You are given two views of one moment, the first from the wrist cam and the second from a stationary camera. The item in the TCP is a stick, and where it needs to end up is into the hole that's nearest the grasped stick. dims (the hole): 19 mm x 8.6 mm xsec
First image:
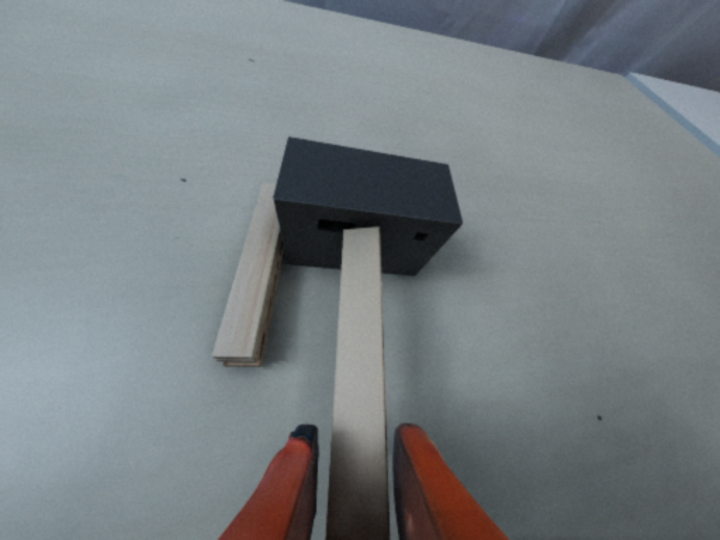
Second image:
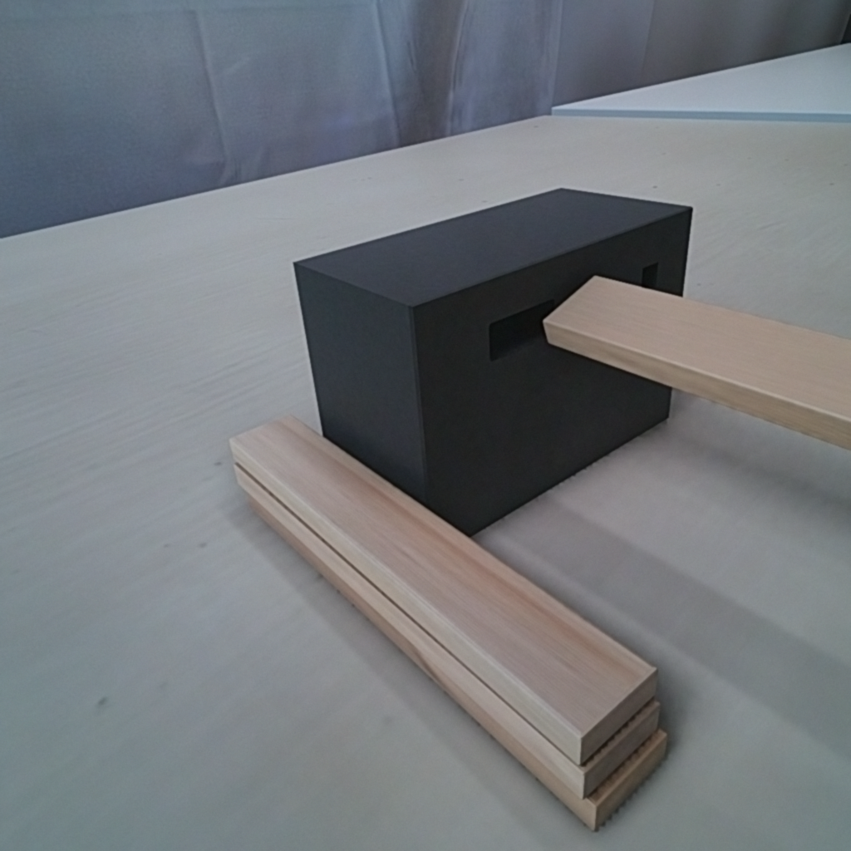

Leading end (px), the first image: [362, 231]
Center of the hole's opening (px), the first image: [337, 226]
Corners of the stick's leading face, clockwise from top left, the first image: [343, 229], [379, 226], [380, 234], [346, 236]
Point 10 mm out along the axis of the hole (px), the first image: [336, 244]
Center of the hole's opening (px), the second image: [522, 330]
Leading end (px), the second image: [571, 309]
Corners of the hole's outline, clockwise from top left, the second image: [488, 324], [554, 297], [554, 335], [489, 363]
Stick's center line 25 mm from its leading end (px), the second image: [674, 340]
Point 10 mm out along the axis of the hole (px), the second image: [559, 343]
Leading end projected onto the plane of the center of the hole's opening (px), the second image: [562, 306]
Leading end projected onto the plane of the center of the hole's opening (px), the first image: [362, 227]
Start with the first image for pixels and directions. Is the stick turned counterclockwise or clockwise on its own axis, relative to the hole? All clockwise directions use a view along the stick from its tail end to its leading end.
Counterclockwise
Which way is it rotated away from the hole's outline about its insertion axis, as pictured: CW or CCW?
CCW
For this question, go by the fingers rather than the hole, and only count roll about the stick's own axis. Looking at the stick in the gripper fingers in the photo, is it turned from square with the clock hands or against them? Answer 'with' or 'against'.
against
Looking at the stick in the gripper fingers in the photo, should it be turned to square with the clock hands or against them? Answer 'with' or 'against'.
with
